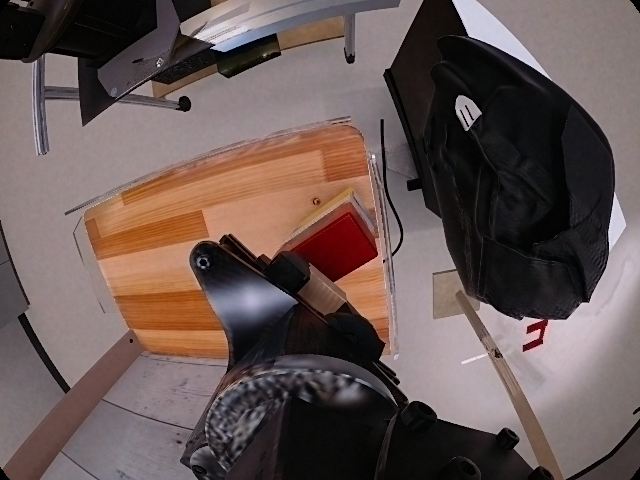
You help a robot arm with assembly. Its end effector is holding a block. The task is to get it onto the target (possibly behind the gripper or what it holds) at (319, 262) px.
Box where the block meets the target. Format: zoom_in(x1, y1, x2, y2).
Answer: zoom_in(170, 130, 370, 330)
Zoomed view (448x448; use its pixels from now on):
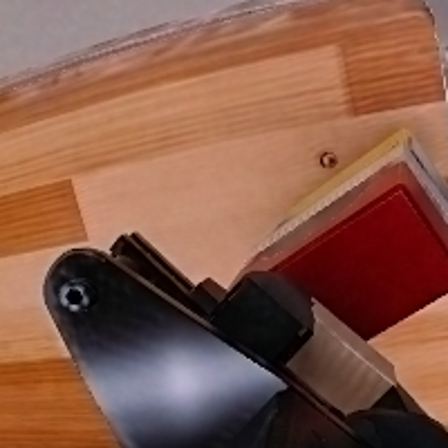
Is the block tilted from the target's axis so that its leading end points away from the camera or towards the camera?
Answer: away
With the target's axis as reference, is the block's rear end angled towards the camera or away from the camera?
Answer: towards
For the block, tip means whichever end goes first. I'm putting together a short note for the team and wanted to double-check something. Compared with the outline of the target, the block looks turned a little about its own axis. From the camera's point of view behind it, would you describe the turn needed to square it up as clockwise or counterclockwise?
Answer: Clockwise
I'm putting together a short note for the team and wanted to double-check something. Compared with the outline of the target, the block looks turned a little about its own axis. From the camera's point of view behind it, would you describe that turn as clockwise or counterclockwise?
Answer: Counterclockwise
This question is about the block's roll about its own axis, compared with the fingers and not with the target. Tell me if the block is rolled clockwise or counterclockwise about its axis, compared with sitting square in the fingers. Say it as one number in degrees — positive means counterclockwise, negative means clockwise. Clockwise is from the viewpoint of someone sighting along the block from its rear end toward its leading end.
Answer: 2
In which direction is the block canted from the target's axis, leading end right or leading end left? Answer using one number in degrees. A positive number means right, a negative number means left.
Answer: -1
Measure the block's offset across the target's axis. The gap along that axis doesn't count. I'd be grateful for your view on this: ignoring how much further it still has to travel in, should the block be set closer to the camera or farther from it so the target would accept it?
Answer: closer
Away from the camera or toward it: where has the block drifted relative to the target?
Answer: Away from it
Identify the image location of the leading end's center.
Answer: [314, 372]
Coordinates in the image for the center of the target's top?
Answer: [335, 297]
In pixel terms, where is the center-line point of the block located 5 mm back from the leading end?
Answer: [312, 379]
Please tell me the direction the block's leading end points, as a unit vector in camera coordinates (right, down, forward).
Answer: [0.04, -0.15, 0.99]
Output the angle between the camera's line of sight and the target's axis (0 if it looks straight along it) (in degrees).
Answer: 25°
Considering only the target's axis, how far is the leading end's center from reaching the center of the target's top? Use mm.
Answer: 8 mm
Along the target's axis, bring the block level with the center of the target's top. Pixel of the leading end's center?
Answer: [318, 357]
